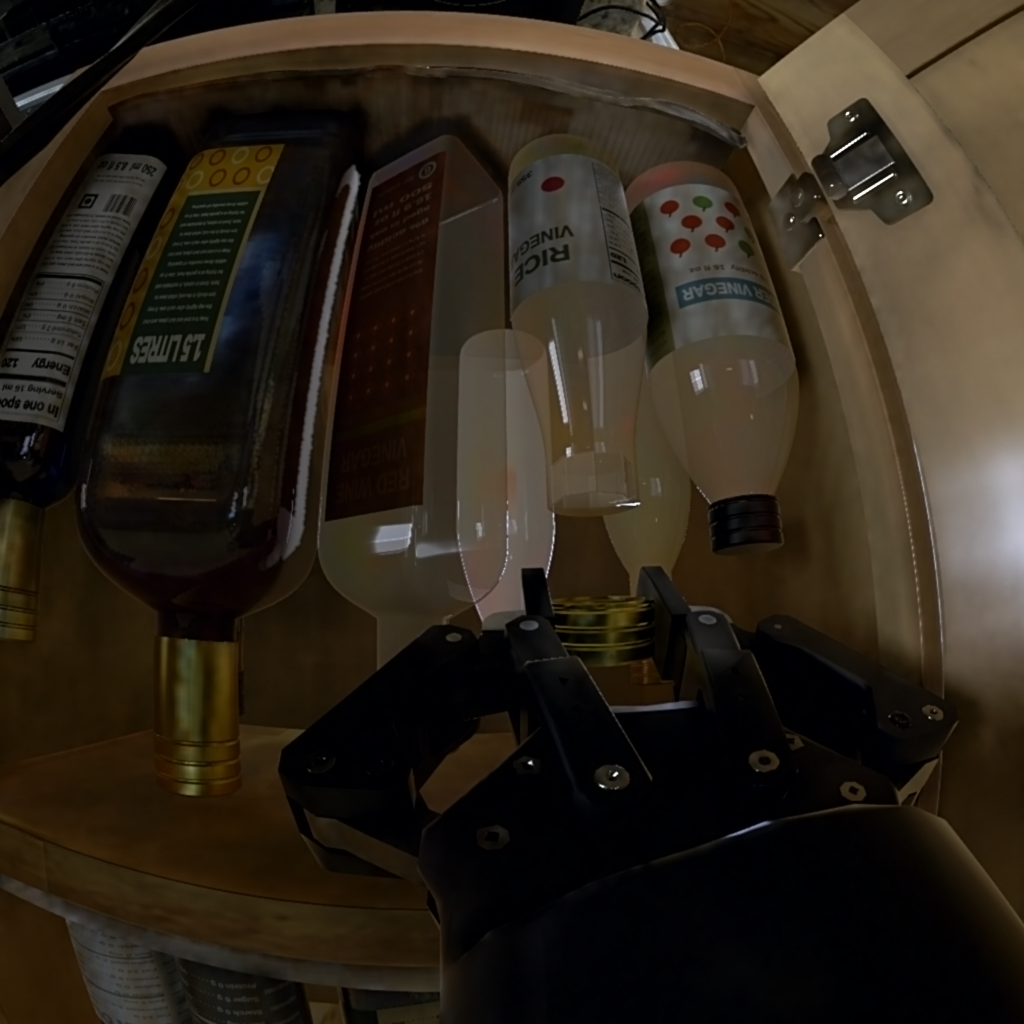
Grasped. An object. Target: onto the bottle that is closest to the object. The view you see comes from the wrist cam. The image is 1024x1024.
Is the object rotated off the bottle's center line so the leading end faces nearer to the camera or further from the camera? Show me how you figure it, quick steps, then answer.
If it were straight, the object would be seen about 86° from end-on
It's seen about 94° from end-on
Its back end leans 94 - 86 = 8° further from the camera, so its leading end points nearer to the camera
So: Nearer
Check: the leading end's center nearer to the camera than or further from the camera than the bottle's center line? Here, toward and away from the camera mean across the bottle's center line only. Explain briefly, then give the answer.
Leading end at (598, 599), bottle at (593, 505)
Gap along the axis ≈ 33.6 mm
Pushed straight on, it lands at (593, 493)
Its miss has a component of 11.7 px nearer to the camera
Scale that way ≈ 0.79 px/mm
Offset = 11.7 / 0.79 = 14.8 mm
So: Nearer
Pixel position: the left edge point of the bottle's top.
(547, 508)
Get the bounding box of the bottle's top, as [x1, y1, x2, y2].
[547, 492, 639, 516]
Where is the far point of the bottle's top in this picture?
(594, 516)
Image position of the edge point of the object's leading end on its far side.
(598, 596)
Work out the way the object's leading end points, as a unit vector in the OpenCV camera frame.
[-0.02, -0.99, 0.11]
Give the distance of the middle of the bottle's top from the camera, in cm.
18.1 cm
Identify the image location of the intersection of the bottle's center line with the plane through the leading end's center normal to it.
(598, 603)
